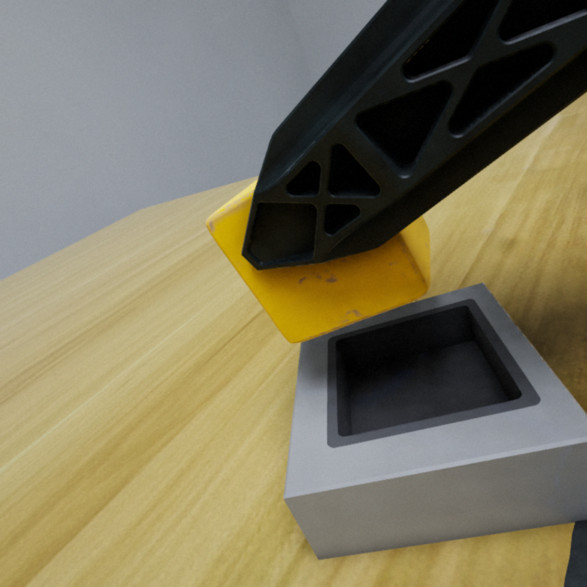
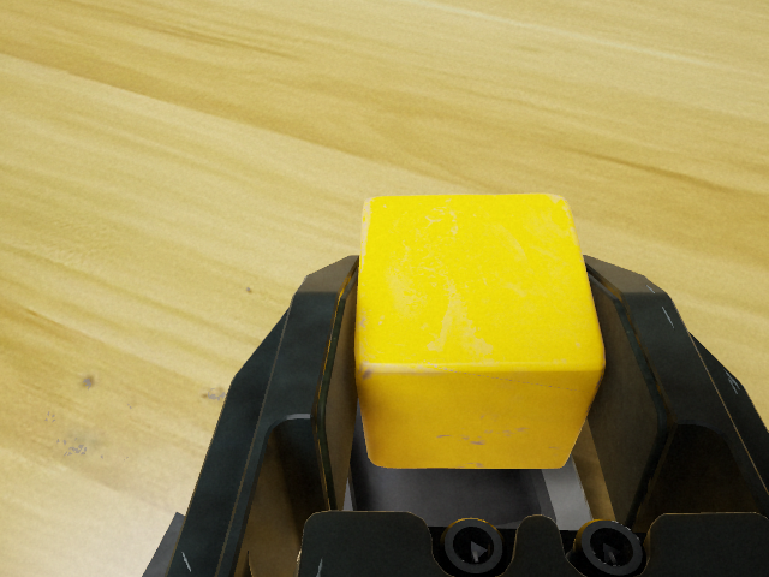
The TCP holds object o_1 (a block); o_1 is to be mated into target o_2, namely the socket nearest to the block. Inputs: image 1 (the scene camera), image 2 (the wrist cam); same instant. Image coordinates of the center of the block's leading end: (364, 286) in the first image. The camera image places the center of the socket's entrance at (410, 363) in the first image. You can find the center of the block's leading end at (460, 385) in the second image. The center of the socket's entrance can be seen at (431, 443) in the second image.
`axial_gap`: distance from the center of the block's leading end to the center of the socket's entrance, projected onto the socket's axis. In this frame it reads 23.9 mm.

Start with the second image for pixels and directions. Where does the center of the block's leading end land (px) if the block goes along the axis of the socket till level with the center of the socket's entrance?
(455, 414)

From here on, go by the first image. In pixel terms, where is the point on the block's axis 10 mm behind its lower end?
(347, 258)

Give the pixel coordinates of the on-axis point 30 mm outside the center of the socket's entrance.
(381, 273)

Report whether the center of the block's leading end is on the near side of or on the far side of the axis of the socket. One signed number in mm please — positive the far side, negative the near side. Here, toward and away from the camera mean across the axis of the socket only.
+8.2

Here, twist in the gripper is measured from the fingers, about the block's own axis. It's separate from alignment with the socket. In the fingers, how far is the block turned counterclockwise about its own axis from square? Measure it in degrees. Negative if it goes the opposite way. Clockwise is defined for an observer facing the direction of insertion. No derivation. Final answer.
+1

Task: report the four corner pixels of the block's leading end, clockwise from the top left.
(320, 280), (431, 231), (433, 296), (288, 349)

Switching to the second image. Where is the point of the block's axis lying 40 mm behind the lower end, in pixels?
(472, 270)

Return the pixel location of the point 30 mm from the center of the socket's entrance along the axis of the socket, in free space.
(432, 409)

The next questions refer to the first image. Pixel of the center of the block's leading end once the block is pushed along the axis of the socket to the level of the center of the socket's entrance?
(386, 352)

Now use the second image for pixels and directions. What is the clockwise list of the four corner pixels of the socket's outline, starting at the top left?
(332, 378), (492, 346), (542, 515), (360, 554)

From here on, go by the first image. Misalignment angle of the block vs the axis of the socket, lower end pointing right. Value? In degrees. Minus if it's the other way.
+11

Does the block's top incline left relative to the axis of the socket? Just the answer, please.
Yes

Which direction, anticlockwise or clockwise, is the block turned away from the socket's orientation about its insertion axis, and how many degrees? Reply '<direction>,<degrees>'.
clockwise,11

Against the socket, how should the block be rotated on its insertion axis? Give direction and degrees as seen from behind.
Anticlockwise 11°

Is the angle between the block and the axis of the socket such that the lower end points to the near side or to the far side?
Near side

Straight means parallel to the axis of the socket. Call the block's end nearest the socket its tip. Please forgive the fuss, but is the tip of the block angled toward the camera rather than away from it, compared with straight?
Yes

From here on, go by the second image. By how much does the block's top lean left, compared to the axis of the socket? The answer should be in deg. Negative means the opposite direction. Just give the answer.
-1
